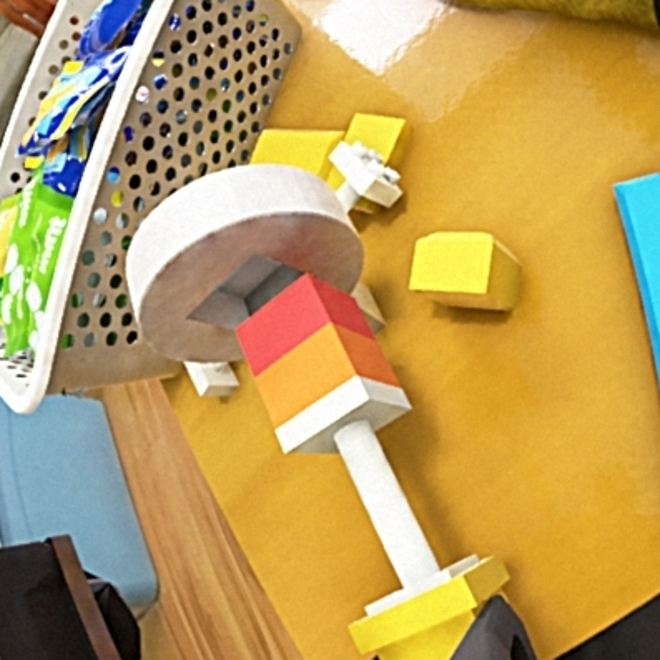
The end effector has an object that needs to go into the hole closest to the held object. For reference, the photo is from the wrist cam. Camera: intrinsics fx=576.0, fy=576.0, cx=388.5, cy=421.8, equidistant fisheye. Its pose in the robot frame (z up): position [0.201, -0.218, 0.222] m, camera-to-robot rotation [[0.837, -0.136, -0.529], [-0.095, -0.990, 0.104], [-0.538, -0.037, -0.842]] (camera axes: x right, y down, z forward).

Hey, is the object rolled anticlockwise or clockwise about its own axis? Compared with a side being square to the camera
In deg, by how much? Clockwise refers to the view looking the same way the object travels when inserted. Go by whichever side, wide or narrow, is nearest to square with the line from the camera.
24 degrees anticlockwise
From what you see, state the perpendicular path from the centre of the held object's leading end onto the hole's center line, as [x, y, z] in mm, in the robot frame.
[-10.9, -4.4, 3.8]
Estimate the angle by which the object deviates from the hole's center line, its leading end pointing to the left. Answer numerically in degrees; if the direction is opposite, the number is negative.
2
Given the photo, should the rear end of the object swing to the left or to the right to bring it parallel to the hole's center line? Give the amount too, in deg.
2 degrees left
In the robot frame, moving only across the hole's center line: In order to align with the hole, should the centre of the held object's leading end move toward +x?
no
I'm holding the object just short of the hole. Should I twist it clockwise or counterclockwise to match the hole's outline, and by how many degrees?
Counterclockwise, 5 degrees.
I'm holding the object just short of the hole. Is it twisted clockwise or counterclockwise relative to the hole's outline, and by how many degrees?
Clockwise, 5 degrees.
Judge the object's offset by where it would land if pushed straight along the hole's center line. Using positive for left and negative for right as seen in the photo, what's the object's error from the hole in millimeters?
-11.8 mm
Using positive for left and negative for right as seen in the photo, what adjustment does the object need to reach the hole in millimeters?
+11.8 mm
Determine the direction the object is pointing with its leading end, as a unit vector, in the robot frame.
[-0.38, 0.93, 0.04]
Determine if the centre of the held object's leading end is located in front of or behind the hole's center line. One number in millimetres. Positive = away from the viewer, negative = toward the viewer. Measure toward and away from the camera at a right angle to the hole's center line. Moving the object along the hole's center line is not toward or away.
-3.6
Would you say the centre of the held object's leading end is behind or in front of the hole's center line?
in front
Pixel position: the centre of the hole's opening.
(255, 298)
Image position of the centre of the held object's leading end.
(297, 313)
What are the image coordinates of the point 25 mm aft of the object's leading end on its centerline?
(325, 373)
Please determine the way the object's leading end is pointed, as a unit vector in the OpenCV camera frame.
[-0.43, -0.87, 0.26]
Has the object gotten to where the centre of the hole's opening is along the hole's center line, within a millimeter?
no
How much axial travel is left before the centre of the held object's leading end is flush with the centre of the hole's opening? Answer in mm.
14.8 mm
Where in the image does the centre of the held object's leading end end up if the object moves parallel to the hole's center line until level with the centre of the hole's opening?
(283, 280)
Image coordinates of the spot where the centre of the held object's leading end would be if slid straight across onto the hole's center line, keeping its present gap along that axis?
(267, 330)
